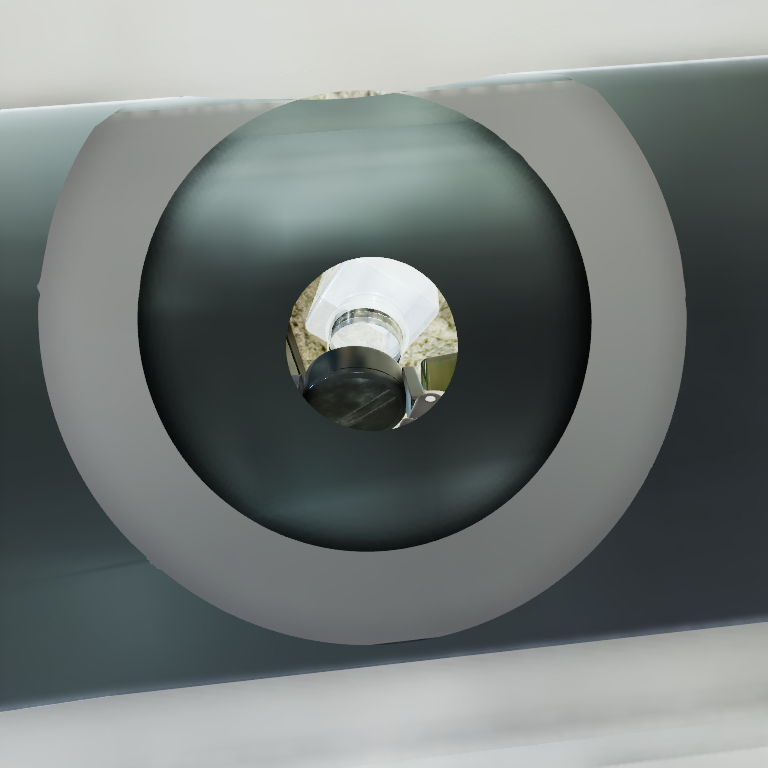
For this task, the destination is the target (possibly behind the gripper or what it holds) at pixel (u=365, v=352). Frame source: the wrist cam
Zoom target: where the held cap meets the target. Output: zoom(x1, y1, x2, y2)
zoom(250, 260, 460, 470)
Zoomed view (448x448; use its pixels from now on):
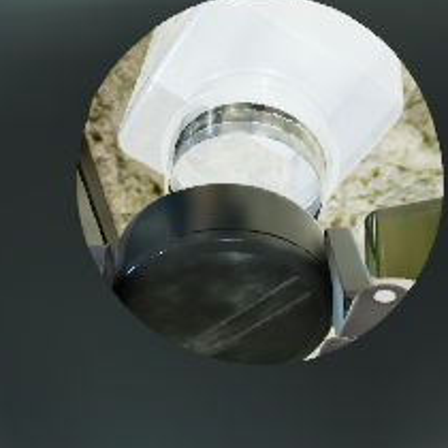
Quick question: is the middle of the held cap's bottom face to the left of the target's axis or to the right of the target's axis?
left
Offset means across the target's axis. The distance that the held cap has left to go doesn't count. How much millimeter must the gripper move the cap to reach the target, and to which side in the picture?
3 mm to the right
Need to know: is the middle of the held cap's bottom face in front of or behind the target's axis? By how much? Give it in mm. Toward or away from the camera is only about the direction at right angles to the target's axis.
in front, 6 mm
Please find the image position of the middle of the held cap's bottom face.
(223, 262)
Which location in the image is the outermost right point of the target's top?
(326, 210)
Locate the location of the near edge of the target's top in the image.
(256, 130)
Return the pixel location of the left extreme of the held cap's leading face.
(115, 256)
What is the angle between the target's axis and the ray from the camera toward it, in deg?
40°
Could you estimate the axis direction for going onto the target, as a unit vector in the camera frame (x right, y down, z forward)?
[0.06, -0.71, 0.71]
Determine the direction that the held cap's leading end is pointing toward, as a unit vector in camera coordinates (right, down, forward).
[-0.08, -0.72, 0.69]
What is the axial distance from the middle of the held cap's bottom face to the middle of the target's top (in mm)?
35 mm
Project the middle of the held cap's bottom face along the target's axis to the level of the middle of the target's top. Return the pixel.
(236, 179)
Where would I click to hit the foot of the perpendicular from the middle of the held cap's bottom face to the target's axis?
(233, 281)
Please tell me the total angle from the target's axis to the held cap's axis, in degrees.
8°
